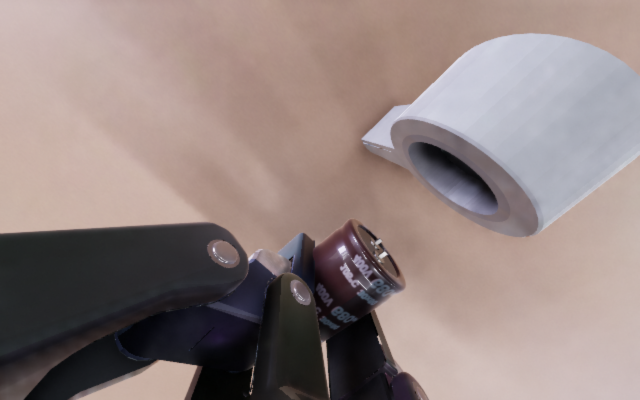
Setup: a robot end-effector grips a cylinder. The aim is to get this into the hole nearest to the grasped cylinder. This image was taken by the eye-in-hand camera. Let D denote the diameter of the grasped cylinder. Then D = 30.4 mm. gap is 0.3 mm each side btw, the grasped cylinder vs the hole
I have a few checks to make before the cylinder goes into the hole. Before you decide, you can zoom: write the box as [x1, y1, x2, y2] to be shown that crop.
[280, 80, 560, 360]
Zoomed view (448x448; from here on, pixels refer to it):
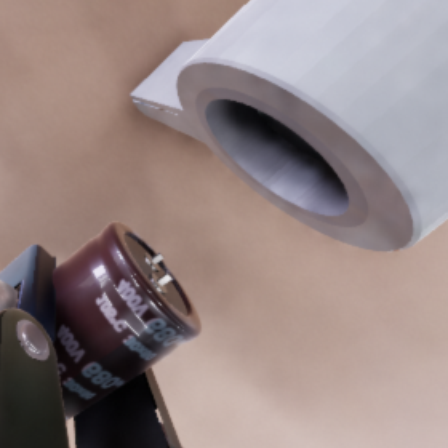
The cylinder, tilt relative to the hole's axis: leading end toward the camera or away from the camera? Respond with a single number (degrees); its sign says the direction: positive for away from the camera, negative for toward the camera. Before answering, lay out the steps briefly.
Leading end at (165, 264)
30 mm back along its center line: (71, 334)
If it were straight, that would be at (71, 346)
The difference has a component of 5.9 px away from the camera
At about 1.68 px/mm, that's 5.9 / 1.68 = 3.5 mm
Its back end leans asin(3.5 / 30) = 7° that way, so its leading end points toward the camera
So: -7
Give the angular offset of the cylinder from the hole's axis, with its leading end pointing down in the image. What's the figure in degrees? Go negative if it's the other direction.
4
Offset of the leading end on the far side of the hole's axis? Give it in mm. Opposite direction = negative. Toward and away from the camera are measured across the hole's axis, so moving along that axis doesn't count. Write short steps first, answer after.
Leading end at (165, 264), hole at (266, 157)
Gap along the axis ≈ 29.3 mm
Pushed straight in, it lands at (268, 175)
Its miss has a component of 12.2 px away from the camera
Scale that way ≈ 1.72 px/mm
Offset = 12.2 / 1.72 = 7.1 mm
So: 7.1
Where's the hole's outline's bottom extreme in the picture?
(338, 215)
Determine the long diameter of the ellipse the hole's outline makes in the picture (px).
174 px
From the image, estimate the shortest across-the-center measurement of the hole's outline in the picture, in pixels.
61 px
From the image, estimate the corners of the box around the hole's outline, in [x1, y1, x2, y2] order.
[205, 99, 349, 215]
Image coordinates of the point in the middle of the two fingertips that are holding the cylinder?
(66, 308)
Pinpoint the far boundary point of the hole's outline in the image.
(249, 174)
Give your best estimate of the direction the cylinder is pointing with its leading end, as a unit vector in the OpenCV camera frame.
[0.71, -0.65, -0.27]
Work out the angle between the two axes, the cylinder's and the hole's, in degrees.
8°
